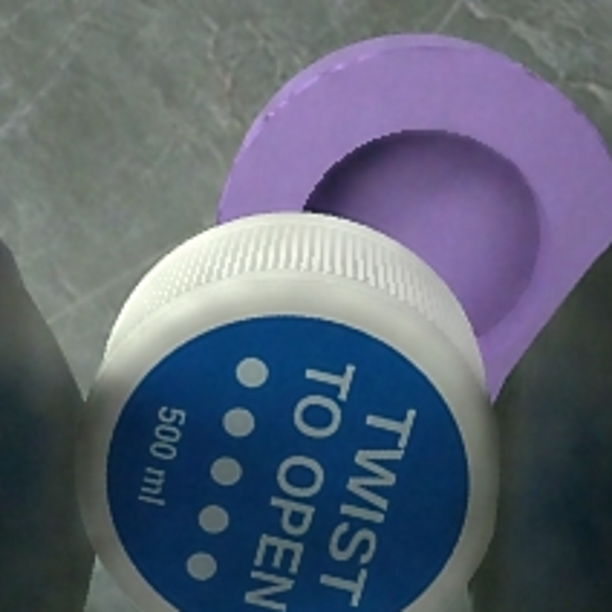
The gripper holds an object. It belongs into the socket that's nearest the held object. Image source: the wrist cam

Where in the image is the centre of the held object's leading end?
(292, 395)
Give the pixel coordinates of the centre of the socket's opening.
(422, 256)
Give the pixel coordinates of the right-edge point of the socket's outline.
(552, 258)
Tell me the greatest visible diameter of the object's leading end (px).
380 px
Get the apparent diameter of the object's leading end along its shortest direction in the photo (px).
351 px
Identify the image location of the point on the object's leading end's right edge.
(483, 398)
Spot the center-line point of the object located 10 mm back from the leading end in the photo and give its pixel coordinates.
(288, 450)
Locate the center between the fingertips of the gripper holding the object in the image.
(291, 368)
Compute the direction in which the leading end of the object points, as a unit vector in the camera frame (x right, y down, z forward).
[0.05, -0.25, 0.97]
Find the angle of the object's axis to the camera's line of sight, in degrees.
23 degrees
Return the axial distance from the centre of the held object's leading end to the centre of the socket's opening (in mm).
58.7 mm
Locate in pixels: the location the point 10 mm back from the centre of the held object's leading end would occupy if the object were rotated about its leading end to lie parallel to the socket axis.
(288, 445)
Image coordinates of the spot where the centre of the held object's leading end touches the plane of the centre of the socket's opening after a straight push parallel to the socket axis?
(305, 225)
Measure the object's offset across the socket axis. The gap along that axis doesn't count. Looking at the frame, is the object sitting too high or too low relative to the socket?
Too high
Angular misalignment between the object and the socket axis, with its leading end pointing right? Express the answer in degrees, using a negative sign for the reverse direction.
0
